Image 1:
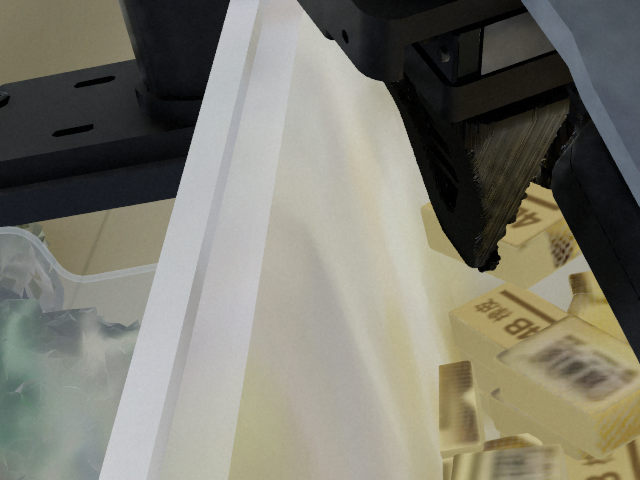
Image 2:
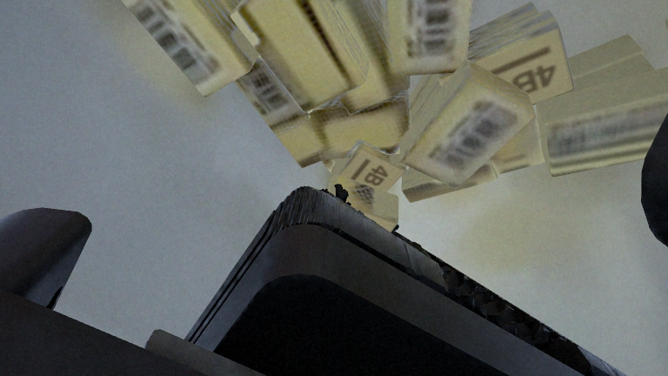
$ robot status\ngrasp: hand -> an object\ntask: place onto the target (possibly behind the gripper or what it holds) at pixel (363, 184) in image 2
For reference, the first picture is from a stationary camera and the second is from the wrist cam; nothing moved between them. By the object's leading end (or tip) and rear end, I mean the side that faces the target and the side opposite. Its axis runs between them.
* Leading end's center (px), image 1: [511, 247]
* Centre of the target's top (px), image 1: [514, 316]
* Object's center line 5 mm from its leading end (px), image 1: [507, 228]
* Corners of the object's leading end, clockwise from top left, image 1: [427, 249], [497, 206], [597, 246], [526, 292]
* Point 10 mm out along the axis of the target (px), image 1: [506, 278]
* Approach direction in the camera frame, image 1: [0.22, 0.85, 0.47]
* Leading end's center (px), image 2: [348, 215]
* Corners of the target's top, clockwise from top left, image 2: [360, 146], [408, 170], [366, 215], [323, 196]
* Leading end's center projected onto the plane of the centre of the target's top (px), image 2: [353, 182]
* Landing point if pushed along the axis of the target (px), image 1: [523, 307]

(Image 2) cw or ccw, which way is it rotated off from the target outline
ccw

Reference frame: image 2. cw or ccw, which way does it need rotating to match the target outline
cw

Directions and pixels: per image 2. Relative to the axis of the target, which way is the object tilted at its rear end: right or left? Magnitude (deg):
Right, 1°

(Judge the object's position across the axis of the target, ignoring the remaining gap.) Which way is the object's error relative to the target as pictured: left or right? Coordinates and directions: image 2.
Left

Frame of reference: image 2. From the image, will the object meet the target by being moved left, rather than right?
No
